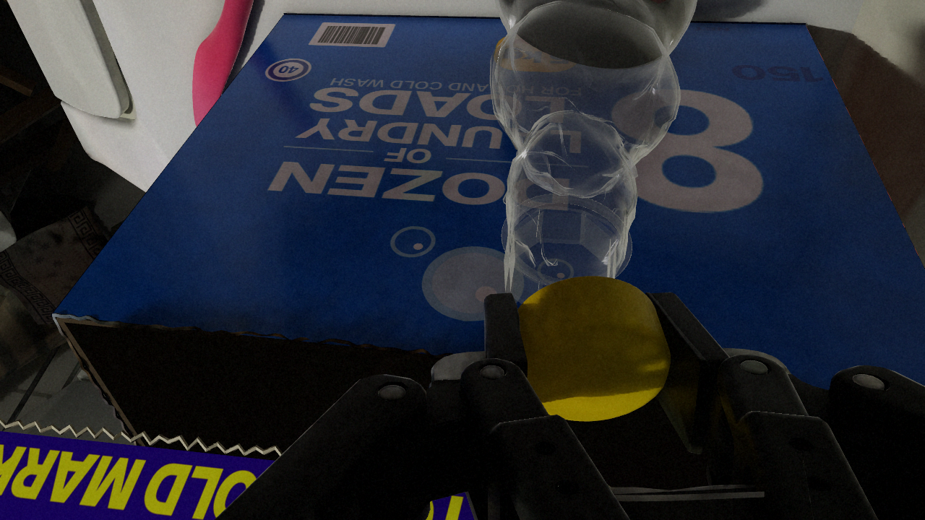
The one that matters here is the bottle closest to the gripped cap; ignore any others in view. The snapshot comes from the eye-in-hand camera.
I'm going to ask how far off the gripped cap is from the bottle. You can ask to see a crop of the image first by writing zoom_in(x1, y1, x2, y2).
zoom_in(460, 120, 770, 430)
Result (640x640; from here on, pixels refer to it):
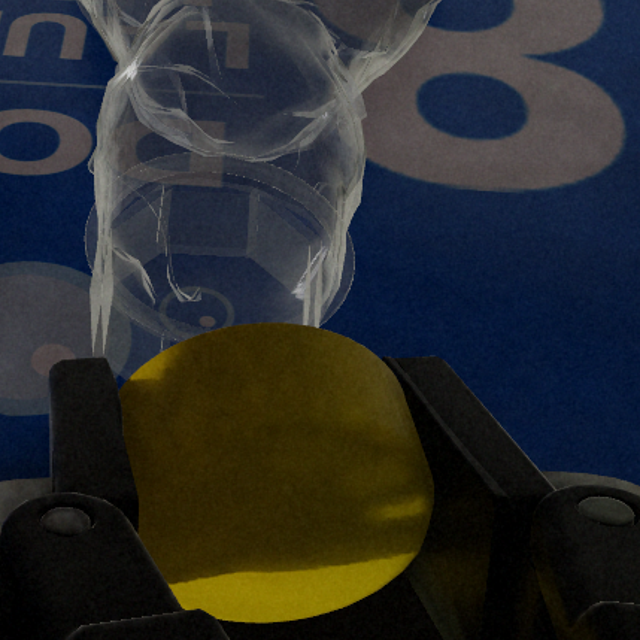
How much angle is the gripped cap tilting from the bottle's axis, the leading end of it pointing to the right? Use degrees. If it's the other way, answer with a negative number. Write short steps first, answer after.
Leading end at (253, 431)
10 mm back along its center line: (268, 496)
If it were straight, that would be at (249, 499)
The difference has a component of 18.1 px to the right
At about 9.16 px/mm, that's 18.1 / 9.16 = 2.0 mm
Its back end leans asin(2.0 / 10) = 12° that way, so its leading end points to the left
Final answer: -12
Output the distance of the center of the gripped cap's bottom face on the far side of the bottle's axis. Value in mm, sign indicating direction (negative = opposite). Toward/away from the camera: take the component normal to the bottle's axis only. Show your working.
Leading end at (253, 431), bottle at (203, 330)
Gap along the axis ≈ 16.8 mm
Pushed straight on, it lands at (258, 329)
Its miss has a component of 5.8 px nearer to the camera
Scale that way ≈ 5.64 px/mm
Offset = 5.8 / 5.64 = 1.0 mm
Final answer: -1.0
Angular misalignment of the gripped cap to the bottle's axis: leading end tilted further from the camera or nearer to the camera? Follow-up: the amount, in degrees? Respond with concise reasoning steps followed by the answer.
If it were straight, the gripped cap would be seen about 49° from end-on
It's seen about 47° from end-on
Its back end leans 49 - 47 = 2° nearer to the camera, so its leading end points further from the camera
Final answer: Further, 2 deg
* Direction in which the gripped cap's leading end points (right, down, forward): [-0.03, -0.65, 0.76]
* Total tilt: 12 deg
